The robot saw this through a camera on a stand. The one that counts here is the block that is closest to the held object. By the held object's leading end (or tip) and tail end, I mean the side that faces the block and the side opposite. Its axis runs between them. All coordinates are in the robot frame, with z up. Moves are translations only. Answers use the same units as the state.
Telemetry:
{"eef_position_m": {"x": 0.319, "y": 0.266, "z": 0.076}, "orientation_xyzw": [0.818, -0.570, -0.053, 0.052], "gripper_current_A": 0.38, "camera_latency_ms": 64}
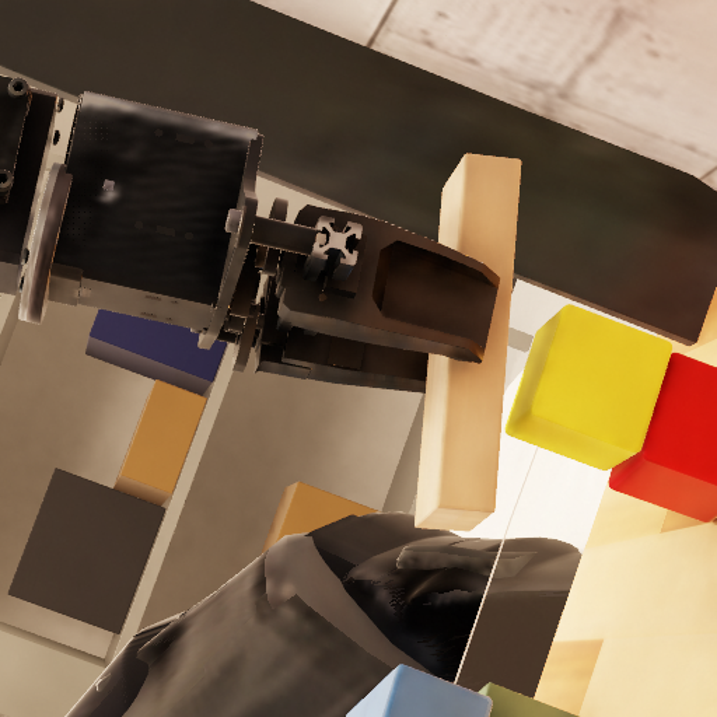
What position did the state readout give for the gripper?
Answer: {"x": 0.319, "y": 0.266, "z": 0.076}
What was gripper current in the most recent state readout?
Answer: 0.38 A
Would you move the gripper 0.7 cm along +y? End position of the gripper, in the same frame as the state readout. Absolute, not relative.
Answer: {"x": 0.319, "y": 0.273, "z": 0.076}
